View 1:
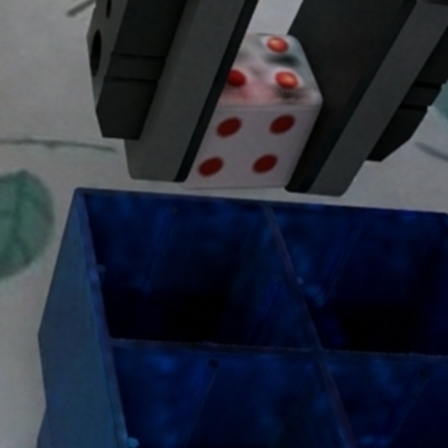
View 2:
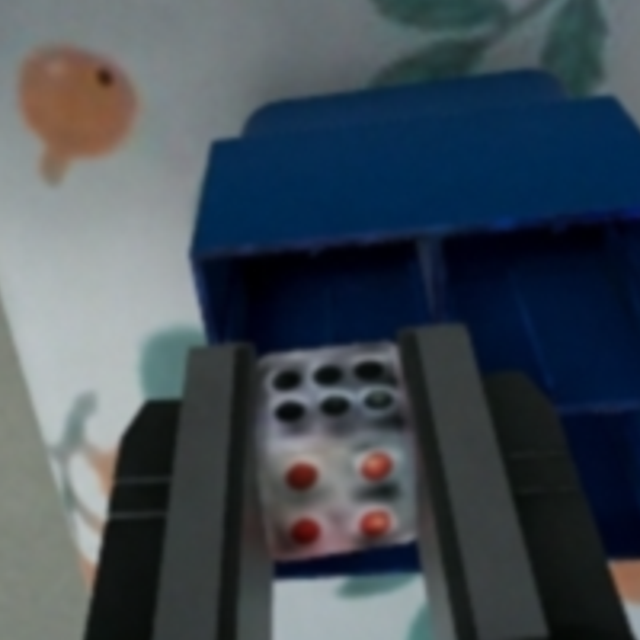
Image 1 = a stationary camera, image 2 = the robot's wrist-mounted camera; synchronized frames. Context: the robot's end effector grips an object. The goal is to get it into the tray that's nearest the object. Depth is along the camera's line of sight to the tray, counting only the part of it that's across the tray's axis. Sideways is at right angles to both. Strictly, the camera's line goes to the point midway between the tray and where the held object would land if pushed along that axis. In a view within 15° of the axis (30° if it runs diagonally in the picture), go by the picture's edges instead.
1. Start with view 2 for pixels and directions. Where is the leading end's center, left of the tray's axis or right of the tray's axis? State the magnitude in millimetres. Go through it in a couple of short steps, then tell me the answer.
Leading end at (331,401), tray at (326,342)
Gap along the axis ≈ 17.8 mm
Pushed straight in, it lands at (327,314)
Its miss has a component of 2.0 px right
Scale that way ≈ 7.64 px/mm
Offset = 2.0 / 7.64 = 0.3 mm
So: right, 0.3 mm
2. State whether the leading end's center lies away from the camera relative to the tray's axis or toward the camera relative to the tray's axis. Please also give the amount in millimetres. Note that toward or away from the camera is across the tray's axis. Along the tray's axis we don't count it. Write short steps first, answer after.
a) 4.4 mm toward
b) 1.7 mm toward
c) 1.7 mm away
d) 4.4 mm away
View 2: leading end at (331,401), tray at (326,342)
View 1: leading end at (221,156), tray at (192,266)
Let g be the gap along the axis, d the offset away from view 2's camera, and s the offset to the right in view 2
s ≈ 0.3 mm
In view 2 it looks 6.8 mm out along the axis: 0.58 g + 0.81 d = 6.8
In view 1 it looks 15.9 mm out along the axis: 0.73 g - 0.64 d + 0.24 s = 15.9
Solving: g = 17.8 mm, d = -4.4 mm
So: a
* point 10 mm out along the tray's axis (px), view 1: (209,218)
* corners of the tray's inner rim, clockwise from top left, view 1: (84,192), (264,204), (313,348), (109,338)
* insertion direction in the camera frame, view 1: [-0.12, 0.76, 0.64]
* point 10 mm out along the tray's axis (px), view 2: (328,389)
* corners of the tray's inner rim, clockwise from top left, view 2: (200,260), (432,236), (441,416), (235,433)
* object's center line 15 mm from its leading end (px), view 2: (336,496)
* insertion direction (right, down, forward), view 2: [0.07, -0.53, 0.84]
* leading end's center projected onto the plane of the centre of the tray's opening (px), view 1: (190,244)
